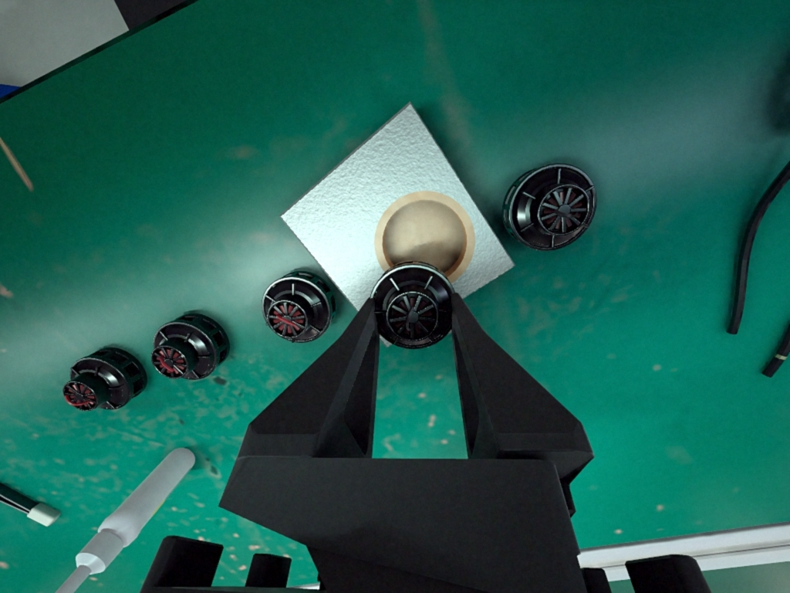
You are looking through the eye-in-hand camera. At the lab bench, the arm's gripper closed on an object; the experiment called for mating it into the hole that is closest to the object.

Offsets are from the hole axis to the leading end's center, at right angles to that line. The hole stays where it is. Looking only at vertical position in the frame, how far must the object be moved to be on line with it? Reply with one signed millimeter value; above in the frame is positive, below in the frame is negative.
+26.4 mm

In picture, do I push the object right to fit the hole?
Yes

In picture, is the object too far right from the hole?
No

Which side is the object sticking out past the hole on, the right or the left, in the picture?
left

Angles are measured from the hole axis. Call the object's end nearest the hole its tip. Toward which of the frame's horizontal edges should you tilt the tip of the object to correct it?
Toward the top edge
